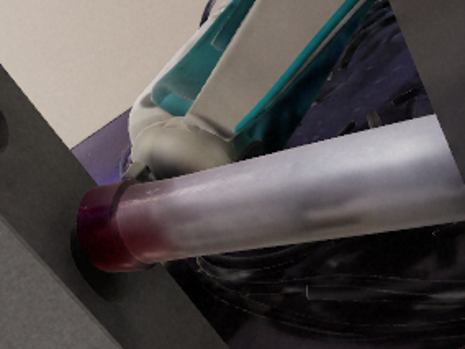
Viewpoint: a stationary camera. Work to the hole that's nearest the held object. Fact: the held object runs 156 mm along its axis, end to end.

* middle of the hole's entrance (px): [101, 261]
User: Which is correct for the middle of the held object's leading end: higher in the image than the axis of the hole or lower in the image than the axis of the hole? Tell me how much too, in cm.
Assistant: 0.45 cm higher
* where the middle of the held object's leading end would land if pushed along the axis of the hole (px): [82, 240]
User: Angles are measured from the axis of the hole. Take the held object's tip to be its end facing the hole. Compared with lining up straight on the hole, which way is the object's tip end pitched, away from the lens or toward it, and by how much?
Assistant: Away from the lens, 8°
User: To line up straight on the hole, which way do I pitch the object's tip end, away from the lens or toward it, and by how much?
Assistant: Toward the lens, 8°
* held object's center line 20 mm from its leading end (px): [225, 209]
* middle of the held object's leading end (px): [104, 230]
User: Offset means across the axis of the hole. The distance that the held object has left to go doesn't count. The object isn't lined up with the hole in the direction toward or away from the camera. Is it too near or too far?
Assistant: Too near
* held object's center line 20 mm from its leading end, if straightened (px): [219, 175]
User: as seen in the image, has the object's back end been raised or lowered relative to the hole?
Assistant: it's been lowered.
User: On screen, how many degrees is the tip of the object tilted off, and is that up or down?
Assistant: 14°, up
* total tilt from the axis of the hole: 16°
